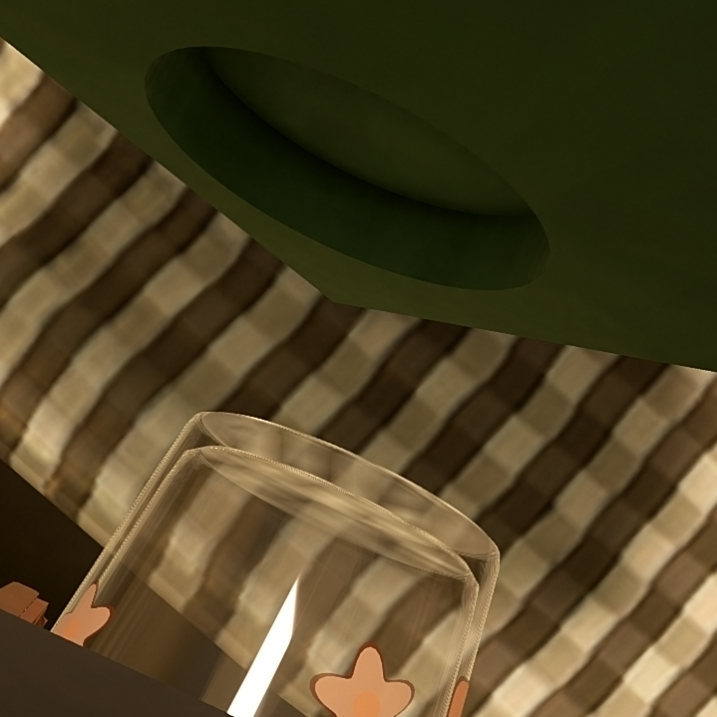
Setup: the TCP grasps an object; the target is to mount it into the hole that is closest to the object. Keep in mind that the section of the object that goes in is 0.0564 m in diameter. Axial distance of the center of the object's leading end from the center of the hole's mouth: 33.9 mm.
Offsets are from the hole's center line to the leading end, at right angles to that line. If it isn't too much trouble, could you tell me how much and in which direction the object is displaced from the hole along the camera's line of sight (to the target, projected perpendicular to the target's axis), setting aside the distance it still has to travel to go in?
32 mm away from the camera
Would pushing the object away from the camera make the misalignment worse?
Yes
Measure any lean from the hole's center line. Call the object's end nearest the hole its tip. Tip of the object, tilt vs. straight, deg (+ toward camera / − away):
-5°
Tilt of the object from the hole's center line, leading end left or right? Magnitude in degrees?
0°
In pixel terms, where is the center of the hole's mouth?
[342, 183]
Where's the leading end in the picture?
[345, 485]
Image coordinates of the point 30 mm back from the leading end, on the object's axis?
[265, 663]
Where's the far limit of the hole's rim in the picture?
[326, 246]
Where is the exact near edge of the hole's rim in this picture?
[367, 89]
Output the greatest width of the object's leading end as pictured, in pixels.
338 px
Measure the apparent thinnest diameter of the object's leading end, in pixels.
65 px
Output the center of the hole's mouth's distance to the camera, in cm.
15.1 cm
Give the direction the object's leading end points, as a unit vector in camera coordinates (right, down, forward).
[0.41, -0.87, 0.28]
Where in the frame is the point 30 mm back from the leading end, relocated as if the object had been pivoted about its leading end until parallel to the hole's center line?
[264, 662]
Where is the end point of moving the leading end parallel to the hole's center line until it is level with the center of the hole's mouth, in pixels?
[429, 299]
